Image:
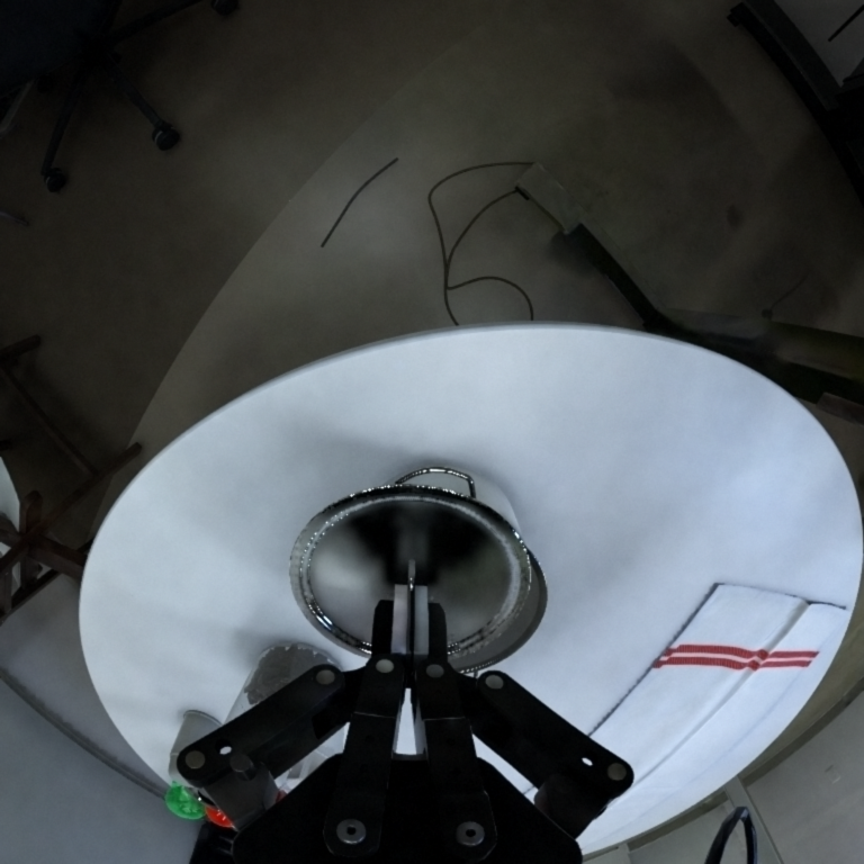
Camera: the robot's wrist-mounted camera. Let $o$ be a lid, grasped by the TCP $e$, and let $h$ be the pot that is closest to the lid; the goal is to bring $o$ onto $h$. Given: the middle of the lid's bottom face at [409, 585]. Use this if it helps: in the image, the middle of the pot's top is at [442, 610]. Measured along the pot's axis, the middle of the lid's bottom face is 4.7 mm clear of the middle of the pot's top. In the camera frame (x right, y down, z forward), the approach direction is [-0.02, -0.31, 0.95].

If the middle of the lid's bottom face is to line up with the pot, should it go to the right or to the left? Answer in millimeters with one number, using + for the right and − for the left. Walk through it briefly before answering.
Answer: Leading end at [409, 585], pot at [442, 610]
Gap along the axis ≈ 4.7 mm
Pushed straight on, it lands at [409, 579]
Its miss has a component of 31.9 px to the left
Scale that way ≈ 2.3 px/mm
Offset = 31.9 / 2.3 = 13.9 mm
=> +13.9
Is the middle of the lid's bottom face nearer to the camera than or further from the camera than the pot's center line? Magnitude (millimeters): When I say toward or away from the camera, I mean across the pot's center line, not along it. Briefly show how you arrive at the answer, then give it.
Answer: Leading end at [409, 585], pot at [442, 610]
Gap along the axis ≈ 4.7 mm
Pushed straight on, it lands at [409, 579]
Its miss has a component of 32.0 px nearer to the camera
Scale that way ≈ 1.73 px/mm
Offset = 32.0 / 1.73 = 18.5 mm
=> 18.5 mm nearer
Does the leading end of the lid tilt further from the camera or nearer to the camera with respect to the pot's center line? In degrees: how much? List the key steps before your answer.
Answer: If it were straight, the lid would be seen about 38° from end-on
It's seen about 42° from end-on
Its tail end leans 42 - 38 = 4° further from the camera, so its leading end points nearer to the camera
=> 4 degrees nearer
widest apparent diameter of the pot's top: 212 px
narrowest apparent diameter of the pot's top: 158 px
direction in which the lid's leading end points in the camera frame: [-0.02, -0.36, 0.93]
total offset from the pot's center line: 23.1 mm
